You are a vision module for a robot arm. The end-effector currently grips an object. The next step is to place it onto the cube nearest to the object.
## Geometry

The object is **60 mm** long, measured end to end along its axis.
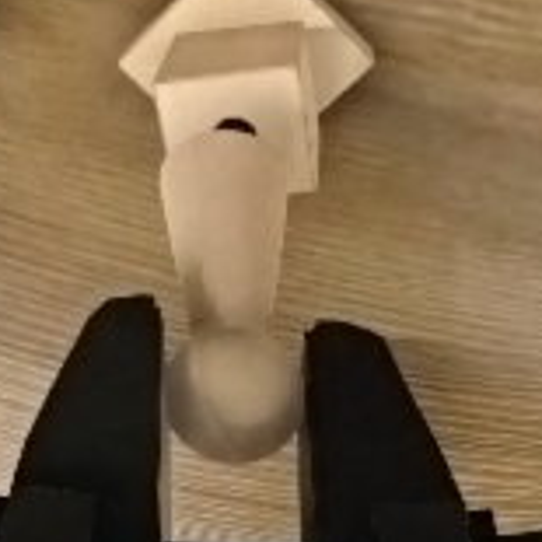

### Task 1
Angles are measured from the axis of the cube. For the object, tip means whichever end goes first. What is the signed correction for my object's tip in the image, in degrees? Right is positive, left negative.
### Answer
9.3°

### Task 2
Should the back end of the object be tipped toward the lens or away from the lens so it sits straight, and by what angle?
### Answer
Toward the lens, 8.1°
